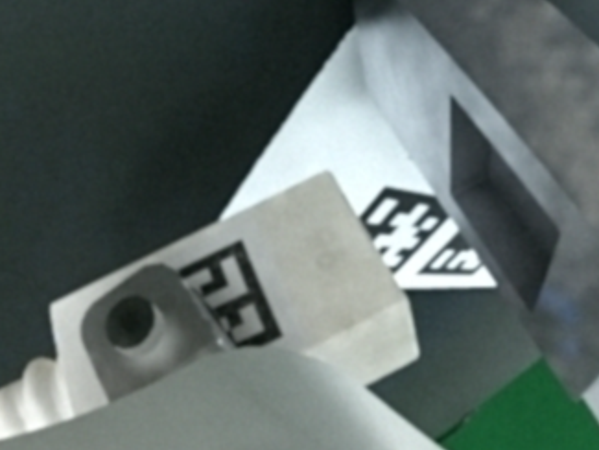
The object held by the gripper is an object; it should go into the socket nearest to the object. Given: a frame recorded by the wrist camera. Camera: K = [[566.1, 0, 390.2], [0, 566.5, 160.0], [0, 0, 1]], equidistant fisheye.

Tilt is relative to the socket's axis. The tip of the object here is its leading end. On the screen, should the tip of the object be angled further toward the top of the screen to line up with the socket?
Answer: No
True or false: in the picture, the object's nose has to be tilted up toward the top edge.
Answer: False
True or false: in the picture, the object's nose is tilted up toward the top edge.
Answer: True
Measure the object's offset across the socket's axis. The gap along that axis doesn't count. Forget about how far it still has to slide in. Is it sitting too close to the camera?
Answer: No
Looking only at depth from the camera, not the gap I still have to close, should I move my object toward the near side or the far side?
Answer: Toward the near side.
